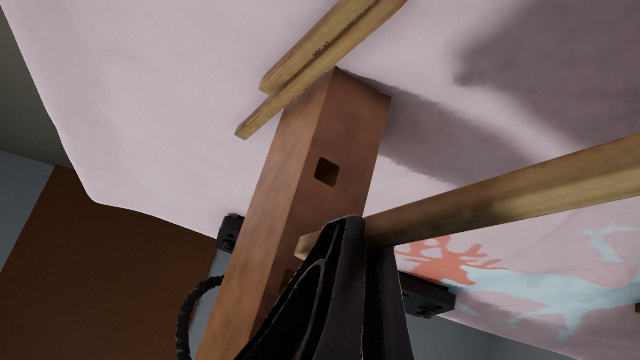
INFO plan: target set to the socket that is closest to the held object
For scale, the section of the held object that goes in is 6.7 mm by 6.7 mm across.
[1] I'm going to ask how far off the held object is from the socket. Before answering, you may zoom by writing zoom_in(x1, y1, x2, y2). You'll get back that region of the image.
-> zoom_in(210, 190, 340, 320)
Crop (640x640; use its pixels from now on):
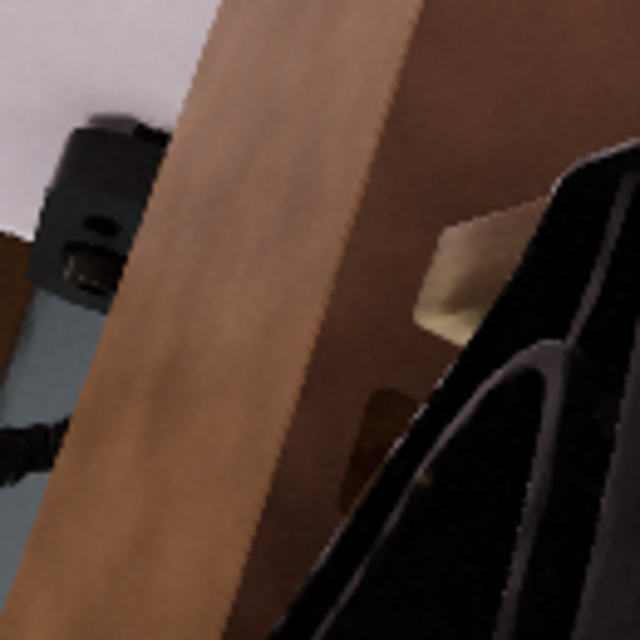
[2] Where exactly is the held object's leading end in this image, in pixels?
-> [465, 296]
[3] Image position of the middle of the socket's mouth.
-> [412, 471]
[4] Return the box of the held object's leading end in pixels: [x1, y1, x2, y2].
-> [403, 225, 525, 367]
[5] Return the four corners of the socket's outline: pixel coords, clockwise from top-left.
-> [373, 381], [488, 430], [451, 561], [333, 513]
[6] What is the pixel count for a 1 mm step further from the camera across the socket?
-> 13.2
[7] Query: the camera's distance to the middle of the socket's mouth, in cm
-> 17.2 cm
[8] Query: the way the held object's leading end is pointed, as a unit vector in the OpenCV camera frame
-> [-0.50, 0.24, 0.83]
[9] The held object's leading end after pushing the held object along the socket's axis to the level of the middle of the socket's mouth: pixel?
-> [342, 333]
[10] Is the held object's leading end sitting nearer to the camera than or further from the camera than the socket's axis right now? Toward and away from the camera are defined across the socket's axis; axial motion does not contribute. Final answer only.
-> Nearer
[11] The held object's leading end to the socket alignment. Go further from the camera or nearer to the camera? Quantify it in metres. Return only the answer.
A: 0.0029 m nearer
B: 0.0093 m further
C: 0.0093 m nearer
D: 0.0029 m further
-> D
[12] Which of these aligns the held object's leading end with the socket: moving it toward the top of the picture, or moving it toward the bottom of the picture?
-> Down
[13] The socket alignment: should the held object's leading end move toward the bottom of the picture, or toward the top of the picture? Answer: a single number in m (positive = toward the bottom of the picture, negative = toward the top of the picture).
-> 0.0100
